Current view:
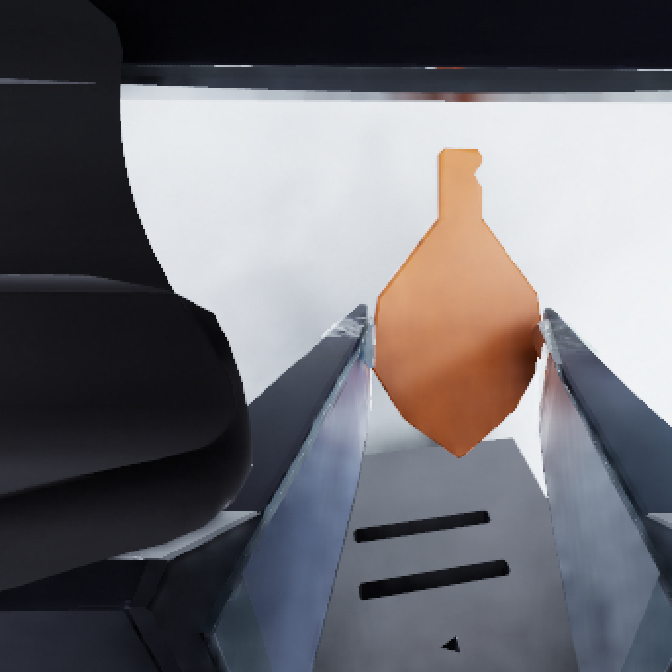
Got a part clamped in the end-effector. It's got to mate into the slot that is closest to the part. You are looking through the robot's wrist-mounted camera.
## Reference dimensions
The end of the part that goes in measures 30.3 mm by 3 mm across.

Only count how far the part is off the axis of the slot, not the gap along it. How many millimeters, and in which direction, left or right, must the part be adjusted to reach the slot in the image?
5 mm, left

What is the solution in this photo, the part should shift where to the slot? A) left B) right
A

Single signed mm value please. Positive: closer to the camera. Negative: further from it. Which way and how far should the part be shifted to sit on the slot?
2

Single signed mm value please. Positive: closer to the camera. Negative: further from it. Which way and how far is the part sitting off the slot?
-2

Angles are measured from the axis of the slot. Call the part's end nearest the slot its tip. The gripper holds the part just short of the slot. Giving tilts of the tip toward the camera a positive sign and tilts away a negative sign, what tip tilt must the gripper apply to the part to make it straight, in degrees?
-12.3°

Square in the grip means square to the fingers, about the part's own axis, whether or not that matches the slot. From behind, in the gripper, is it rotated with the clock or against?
against

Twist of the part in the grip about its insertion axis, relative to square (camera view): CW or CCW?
CCW
